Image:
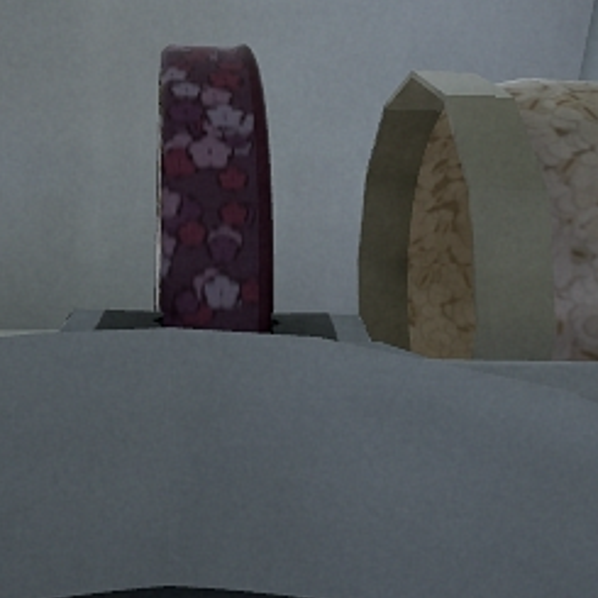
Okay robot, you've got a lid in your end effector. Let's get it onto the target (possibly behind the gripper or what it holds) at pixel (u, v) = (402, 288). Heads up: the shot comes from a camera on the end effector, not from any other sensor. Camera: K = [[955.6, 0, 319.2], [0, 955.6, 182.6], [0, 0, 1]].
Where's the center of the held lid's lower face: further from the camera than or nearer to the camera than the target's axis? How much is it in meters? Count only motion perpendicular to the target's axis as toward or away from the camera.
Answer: further, 0.0003 m
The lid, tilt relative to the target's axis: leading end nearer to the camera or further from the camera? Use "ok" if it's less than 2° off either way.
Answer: ok
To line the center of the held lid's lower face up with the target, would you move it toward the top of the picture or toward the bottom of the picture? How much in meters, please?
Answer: up, 0.0005 m
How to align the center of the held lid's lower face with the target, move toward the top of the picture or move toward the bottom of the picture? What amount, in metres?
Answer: up, 0.0005 m
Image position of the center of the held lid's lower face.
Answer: (243, 288)
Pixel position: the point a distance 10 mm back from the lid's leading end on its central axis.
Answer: (196, 289)
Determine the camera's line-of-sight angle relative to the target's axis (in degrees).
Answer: 74.2°
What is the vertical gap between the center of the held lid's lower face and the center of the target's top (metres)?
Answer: 0.0351 m
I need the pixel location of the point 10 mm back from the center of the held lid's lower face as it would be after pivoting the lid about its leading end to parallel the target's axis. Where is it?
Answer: (196, 288)
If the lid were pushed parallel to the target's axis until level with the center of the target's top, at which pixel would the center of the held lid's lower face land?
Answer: (402, 290)
